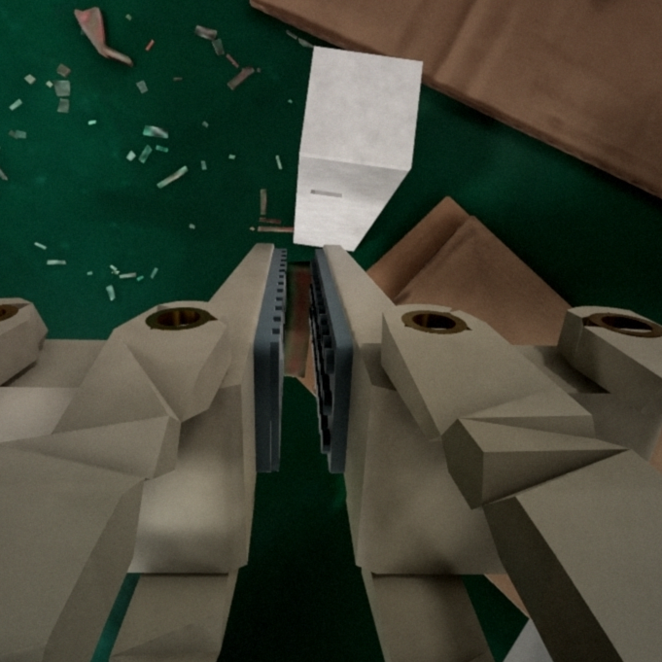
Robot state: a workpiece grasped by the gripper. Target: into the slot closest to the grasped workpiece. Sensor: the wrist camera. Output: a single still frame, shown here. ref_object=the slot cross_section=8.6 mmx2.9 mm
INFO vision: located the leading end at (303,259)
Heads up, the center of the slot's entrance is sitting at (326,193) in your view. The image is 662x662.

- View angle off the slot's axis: 69 degrees
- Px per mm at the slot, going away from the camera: 1.4
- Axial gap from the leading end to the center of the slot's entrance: 19.1 mm
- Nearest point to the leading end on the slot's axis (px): (317,263)
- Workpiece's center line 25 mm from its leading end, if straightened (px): (290,357)
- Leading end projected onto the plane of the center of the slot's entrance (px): (313,187)
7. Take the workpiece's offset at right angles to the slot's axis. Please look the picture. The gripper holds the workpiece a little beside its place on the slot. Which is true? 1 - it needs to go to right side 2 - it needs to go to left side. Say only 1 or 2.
1
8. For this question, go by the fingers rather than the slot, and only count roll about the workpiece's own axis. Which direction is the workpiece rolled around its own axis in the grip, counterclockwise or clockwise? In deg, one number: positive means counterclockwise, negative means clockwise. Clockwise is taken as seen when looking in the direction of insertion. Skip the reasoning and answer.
3
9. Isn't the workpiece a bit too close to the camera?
Yes
